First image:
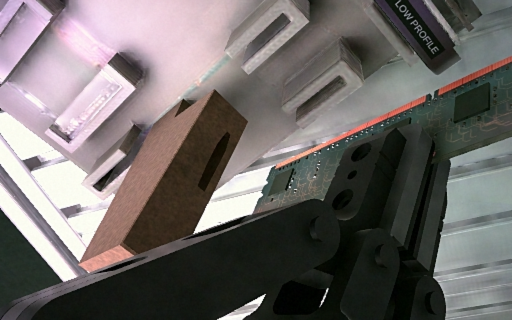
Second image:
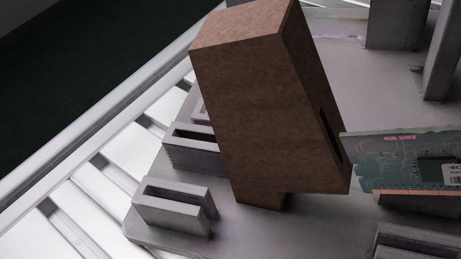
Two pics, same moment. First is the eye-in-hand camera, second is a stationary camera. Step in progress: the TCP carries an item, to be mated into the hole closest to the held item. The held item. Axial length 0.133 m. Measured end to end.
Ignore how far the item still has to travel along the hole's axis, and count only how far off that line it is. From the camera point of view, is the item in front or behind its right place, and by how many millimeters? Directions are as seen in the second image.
In front, 18.9 mm
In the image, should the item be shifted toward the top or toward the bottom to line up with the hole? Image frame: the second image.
Toward the top
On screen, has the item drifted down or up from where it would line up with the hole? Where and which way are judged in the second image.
Down
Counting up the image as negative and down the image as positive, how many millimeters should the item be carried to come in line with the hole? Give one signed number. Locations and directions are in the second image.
-9.5 mm
